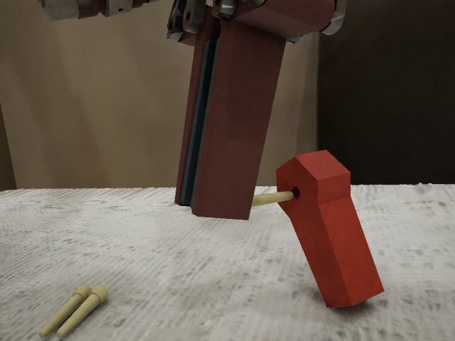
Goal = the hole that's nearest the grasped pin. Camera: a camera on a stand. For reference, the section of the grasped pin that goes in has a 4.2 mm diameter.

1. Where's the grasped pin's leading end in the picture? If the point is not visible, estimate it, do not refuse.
(291, 195)

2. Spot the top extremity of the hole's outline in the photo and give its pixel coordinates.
(294, 186)

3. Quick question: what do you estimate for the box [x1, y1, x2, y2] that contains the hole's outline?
[291, 186, 300, 199]

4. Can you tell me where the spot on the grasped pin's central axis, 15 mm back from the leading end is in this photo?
(258, 200)

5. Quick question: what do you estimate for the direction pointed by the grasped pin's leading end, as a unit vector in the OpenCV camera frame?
[0.92, -0.11, 0.39]

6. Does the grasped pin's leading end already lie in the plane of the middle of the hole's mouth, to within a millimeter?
yes

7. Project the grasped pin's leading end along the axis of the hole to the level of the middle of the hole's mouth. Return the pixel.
(293, 194)

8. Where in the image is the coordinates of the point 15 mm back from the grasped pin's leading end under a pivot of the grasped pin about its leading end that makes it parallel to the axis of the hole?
(260, 202)

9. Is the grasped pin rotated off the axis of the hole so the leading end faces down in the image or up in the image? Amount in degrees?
down, 5°

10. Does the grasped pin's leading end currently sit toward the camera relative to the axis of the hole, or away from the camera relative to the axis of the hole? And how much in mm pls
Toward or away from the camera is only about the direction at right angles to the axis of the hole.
away, 1.9 mm

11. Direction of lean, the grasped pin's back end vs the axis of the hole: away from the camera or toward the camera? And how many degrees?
away, 5°

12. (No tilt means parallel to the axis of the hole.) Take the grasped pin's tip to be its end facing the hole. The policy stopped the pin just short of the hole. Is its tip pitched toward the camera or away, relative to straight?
Its tip is pitched toward the camera.
